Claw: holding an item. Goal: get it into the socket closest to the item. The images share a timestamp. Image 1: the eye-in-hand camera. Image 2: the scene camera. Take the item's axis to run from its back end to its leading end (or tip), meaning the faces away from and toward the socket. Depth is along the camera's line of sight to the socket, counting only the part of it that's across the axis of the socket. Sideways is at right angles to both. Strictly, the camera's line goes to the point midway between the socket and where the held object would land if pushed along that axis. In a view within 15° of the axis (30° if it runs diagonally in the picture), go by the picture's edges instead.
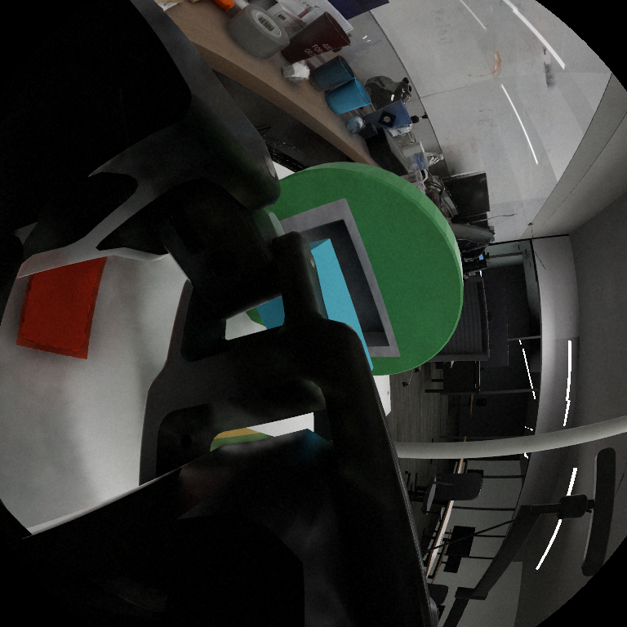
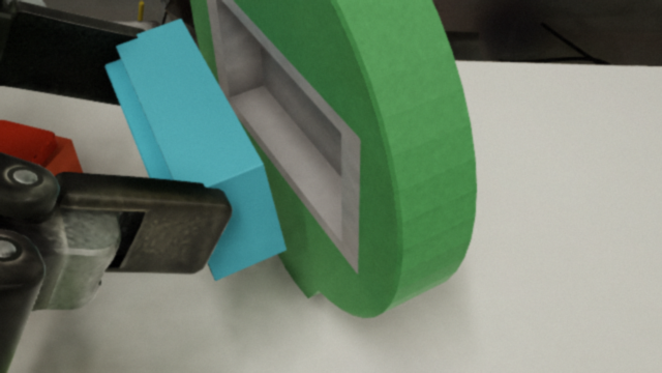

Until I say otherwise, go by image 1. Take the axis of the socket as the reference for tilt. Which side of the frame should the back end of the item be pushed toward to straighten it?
Right
